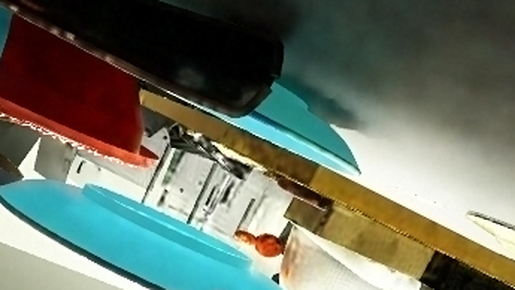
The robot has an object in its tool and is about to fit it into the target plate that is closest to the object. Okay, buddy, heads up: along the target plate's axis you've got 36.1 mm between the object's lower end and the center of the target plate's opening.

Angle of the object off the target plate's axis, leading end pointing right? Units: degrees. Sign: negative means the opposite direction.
-1.4
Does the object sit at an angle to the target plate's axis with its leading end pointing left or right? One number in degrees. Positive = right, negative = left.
-1.4
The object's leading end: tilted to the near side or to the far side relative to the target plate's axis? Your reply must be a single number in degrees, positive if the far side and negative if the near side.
+5.3
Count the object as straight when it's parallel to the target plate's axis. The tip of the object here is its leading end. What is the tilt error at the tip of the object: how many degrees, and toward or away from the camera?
5.3° away from the camera
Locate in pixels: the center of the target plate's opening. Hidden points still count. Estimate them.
(210, 106)
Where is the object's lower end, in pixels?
(170, 220)
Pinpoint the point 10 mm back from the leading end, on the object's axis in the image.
(155, 251)
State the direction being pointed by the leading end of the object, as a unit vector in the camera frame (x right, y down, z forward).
[0.42, -0.91, 0.03]
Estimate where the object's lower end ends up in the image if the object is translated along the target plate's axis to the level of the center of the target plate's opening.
(224, 110)
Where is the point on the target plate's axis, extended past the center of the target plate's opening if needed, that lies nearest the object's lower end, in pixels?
(160, 209)
